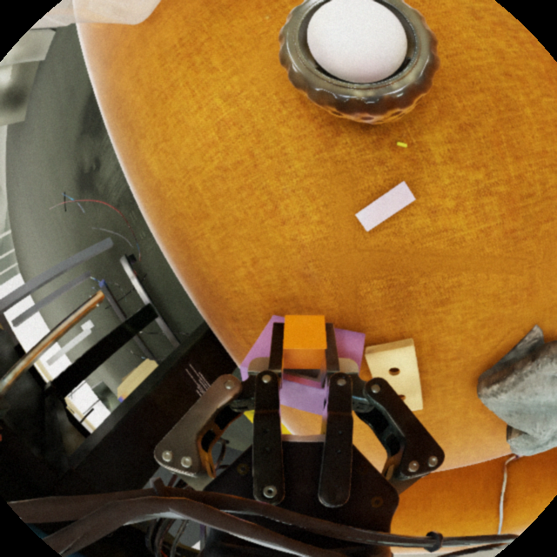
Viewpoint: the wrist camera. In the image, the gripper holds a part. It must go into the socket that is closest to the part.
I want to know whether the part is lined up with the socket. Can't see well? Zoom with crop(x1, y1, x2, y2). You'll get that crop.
crop(240, 270, 350, 380)
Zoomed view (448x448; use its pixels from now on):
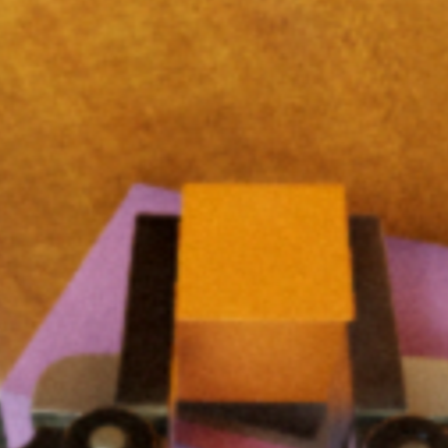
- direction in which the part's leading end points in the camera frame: [0.04, 0.75, 0.66]
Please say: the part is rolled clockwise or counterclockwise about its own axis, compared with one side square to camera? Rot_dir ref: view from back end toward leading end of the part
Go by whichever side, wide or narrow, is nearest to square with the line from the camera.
counterclockwise
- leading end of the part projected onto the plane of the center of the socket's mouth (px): [256, 357]
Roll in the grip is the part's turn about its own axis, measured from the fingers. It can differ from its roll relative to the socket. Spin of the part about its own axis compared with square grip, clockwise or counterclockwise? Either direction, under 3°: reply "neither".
neither
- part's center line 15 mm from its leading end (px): [261, 287]
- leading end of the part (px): [257, 336]
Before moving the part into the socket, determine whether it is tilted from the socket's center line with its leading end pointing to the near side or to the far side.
far side
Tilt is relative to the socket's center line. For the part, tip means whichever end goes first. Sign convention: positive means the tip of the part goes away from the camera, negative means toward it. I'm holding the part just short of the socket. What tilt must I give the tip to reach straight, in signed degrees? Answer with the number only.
-12
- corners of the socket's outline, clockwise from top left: [204, 287], [354, 321], [314, 441], [147, 398]
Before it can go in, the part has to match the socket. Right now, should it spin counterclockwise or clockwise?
clockwise
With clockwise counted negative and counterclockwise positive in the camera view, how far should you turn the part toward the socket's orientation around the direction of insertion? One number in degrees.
-17°
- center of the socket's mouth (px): [255, 359]
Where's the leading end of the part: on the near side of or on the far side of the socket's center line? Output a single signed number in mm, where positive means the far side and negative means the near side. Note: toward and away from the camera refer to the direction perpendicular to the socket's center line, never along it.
0
